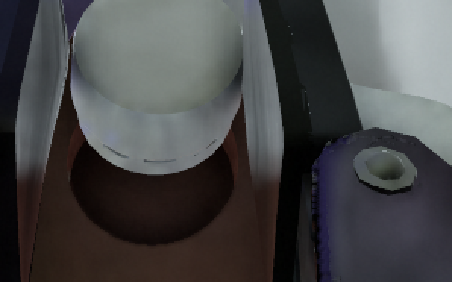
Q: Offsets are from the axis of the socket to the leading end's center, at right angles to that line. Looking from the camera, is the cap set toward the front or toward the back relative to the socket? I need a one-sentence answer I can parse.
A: It is set toward the back.
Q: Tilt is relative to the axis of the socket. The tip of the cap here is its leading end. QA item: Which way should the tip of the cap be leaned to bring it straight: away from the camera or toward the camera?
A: The tip should be leaned 8° away from the camera.
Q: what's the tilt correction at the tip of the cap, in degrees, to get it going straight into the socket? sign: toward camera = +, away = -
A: -8°
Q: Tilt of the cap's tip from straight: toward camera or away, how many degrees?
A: Toward, 8°
